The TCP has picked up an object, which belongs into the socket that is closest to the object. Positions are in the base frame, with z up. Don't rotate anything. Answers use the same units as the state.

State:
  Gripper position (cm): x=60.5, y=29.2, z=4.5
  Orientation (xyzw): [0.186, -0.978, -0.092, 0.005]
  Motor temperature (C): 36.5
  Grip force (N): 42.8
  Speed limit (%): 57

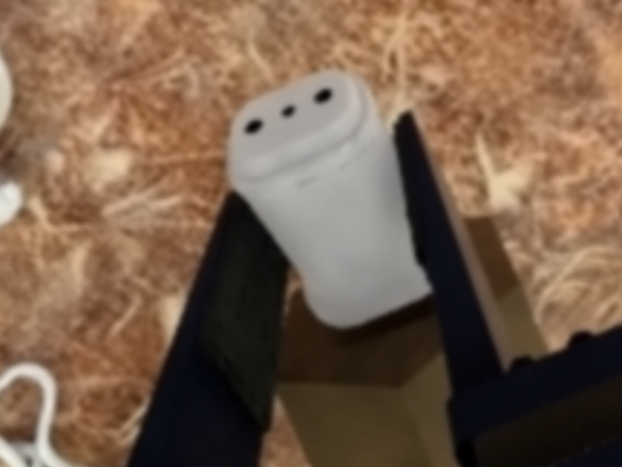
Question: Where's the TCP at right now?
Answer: x=60.5, y=29.2, z=4.5
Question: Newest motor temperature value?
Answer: 36.5 C
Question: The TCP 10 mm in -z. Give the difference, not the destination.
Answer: x=0.0, y=0.0, z=-1.0
